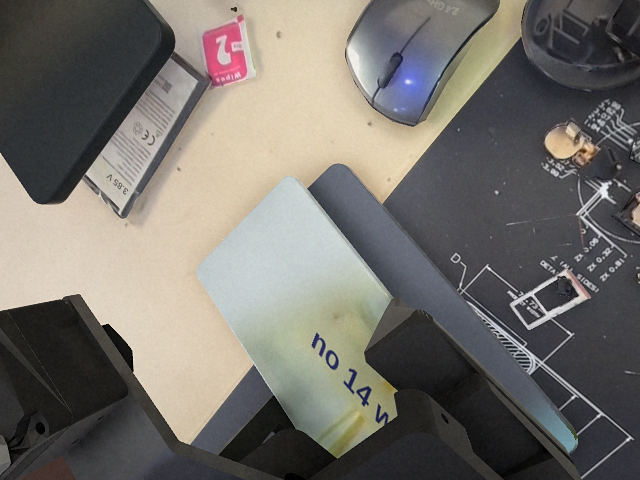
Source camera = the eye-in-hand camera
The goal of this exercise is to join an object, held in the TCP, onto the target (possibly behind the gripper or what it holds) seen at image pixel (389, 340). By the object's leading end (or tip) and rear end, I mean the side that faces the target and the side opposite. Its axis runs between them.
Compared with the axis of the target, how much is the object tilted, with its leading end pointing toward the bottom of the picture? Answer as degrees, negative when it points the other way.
6
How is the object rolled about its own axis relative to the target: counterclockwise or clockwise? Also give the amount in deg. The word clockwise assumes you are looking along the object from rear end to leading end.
0°
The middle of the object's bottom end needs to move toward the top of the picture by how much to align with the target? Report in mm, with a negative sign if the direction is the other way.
6.4
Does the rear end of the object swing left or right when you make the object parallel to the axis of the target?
right
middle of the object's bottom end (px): x=345, y=361
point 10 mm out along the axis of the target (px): x=385, y=346
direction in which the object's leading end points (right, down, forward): [0.40, 0.04, 0.91]
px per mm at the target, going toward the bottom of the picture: 2.1
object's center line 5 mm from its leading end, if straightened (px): x=342, y=364
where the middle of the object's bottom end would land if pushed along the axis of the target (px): x=356, y=350
